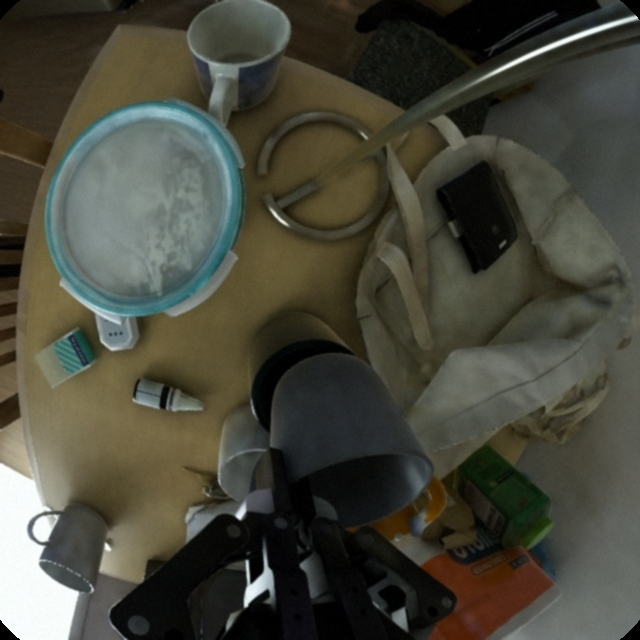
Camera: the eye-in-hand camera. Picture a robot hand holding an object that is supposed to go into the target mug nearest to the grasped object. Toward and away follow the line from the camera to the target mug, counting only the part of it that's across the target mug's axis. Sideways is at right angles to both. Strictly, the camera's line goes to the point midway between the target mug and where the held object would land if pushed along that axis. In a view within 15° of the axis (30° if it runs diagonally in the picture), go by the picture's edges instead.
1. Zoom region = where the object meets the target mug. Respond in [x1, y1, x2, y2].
[140, 250, 450, 560]
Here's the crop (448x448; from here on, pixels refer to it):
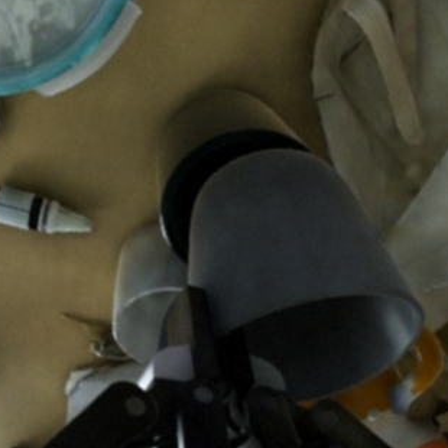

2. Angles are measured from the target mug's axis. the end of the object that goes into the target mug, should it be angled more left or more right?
left

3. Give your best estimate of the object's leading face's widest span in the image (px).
152

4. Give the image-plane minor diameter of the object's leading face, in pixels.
108

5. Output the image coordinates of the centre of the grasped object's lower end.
(270, 209)

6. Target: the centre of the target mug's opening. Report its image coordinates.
(248, 213)

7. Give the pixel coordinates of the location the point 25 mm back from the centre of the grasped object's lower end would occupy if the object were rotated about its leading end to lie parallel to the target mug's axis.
(284, 236)

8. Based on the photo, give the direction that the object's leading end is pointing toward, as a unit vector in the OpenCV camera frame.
[-0.17, -0.48, 0.86]

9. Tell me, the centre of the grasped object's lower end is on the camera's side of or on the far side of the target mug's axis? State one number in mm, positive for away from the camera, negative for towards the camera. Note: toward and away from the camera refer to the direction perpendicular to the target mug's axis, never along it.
-9.0

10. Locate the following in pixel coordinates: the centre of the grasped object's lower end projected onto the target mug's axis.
(257, 232)

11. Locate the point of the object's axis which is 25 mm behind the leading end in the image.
(280, 246)

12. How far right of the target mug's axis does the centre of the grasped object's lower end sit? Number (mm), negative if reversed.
10.7

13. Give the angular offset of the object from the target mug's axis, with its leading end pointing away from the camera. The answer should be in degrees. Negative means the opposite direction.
-11

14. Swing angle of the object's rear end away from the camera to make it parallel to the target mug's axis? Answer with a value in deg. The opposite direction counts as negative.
-11

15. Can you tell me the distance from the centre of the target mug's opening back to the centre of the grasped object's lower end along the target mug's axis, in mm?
20.3

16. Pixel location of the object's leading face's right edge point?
(341, 182)

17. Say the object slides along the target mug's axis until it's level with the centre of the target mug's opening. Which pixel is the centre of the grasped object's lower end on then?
(260, 192)
